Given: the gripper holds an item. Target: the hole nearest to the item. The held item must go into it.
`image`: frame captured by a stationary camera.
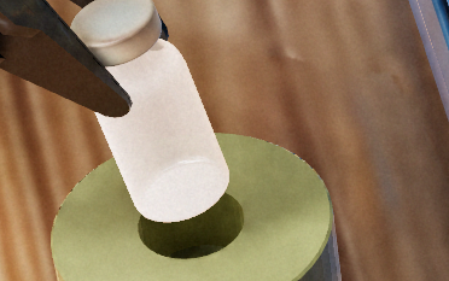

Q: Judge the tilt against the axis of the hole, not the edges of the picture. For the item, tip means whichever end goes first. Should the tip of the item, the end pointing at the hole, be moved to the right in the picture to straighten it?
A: No
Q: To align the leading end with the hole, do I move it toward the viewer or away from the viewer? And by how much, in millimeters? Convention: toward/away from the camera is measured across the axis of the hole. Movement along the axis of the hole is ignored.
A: Toward, 4.5 mm
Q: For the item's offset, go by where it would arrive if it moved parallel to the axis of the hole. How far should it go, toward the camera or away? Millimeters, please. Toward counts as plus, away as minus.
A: +4.5 mm
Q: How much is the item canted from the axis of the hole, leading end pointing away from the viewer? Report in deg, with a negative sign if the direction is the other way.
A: -3
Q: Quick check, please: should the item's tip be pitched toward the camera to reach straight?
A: No
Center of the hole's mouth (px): (190, 222)
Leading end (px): (183, 192)
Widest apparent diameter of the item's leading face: 99 px
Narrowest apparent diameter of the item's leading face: 58 px
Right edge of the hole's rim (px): (244, 213)
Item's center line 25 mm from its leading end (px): (149, 109)
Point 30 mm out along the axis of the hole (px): (174, 122)
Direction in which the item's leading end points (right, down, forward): [0.31, 0.76, 0.57]
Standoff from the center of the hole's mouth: 5.6 mm
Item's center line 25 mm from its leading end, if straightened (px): (169, 108)
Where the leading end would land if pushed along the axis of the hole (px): (186, 210)
